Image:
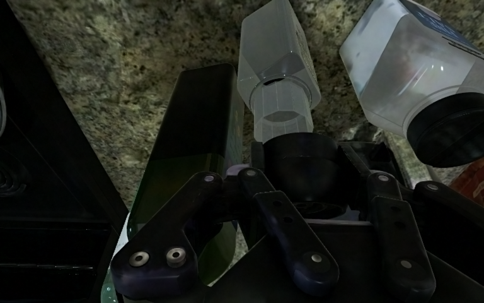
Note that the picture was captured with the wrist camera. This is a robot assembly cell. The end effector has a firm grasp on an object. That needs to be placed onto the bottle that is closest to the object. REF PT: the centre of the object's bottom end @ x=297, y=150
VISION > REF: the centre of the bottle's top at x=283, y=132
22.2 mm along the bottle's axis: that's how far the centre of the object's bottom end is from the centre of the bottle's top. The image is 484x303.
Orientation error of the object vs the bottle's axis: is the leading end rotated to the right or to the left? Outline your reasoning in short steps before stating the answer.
Leading end at x=297, y=150
30 mm back along its center line: x=300, y=197
If it were straight, that would be at x=302, y=190
The difference has a component of 2.6 px to the left
At about 1.81 px/mm, that's 2.6 / 1.81 = 1.4 mm
Its tail end leans asin(1.4 / 30) = 3° that way, so its leading end points to the right
So: right

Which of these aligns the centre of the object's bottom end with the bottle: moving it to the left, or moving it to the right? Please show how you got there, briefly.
Leading end at x=297, y=150, bottle at x=283, y=132
Gap along the axis ≈ 22.2 mm
Pushed straight on, it lands at x=294, y=126
Its miss has a component of 11.7 px to the right
Scale that way ≈ 1.48 px/mm
Offset = 11.7 / 1.48 = 7.9 mm
So: left

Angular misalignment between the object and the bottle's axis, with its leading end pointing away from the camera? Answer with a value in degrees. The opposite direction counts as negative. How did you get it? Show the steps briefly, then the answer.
If it were straight, the object would be seen about 48° from end-on
It's seen about 64° from end-on
Its tail end leans 64 - 48 = 16° further from the camera, so its leading end points nearer to the camera
So: -16

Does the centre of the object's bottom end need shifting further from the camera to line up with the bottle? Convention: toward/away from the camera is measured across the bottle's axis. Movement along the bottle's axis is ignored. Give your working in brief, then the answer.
Leading end at x=297, y=150, bottle at x=283, y=132
Gap along the axis ≈ 22.2 mm
Pushed straight on, it lands at x=294, y=126
Its miss has a component of 4.2 px nearer to the camera
Scale that way ≈ 1.07 px/mm
Offset = 4.2 / 1.07 = 3.9 mm
So: yes

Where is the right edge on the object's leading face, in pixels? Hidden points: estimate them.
x=336, y=147

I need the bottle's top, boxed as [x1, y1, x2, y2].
[253, 109, 313, 152]

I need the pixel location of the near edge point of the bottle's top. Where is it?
x=279, y=109

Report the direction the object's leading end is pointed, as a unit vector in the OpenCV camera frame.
[0.02, -0.90, 0.44]

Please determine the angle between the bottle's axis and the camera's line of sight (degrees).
44

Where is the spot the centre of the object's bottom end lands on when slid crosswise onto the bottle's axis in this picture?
x=285, y=156
